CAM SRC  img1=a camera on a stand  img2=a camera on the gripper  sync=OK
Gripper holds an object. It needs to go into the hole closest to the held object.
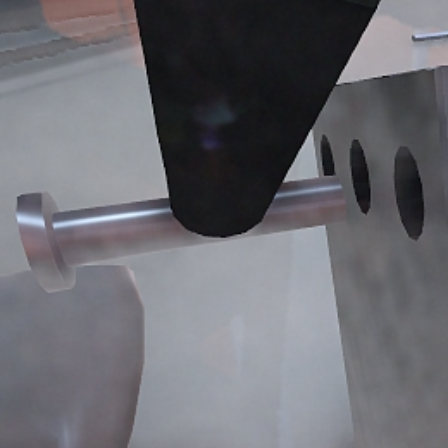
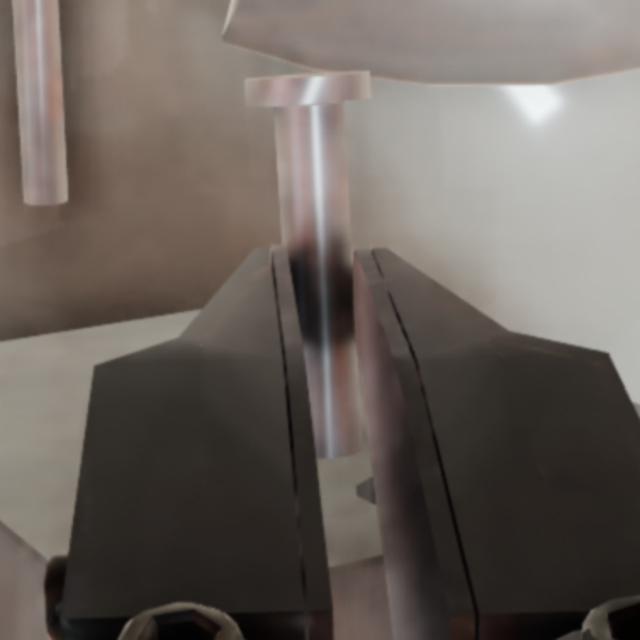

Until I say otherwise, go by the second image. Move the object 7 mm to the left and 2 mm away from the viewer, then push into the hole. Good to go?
Not yet. That move goes the wrong way. Tilt the object's back end 3° toward the viewer, pivoting on its leading end. Shift the object 7 mm to the right and 2 mm away from the viewer. Then guide it straight in.
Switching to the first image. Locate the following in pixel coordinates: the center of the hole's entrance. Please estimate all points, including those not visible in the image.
(360, 177)
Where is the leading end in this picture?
(340, 198)
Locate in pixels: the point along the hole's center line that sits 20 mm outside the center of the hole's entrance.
(188, 193)
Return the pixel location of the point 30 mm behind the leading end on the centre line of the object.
(35, 243)
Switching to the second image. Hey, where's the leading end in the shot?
(328, 450)
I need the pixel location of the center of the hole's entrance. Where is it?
(415, 488)
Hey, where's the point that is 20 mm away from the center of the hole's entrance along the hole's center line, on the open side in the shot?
(405, 248)
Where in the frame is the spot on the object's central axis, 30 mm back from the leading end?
(307, 75)
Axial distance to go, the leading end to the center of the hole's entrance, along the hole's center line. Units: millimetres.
4 mm
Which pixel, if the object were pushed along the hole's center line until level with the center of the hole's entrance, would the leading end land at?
(331, 500)
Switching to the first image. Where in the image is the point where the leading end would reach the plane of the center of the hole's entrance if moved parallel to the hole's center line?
(375, 194)
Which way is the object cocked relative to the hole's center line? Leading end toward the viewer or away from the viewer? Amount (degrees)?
toward, 1°
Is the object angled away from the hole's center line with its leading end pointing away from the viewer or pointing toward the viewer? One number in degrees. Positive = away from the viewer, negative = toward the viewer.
-1
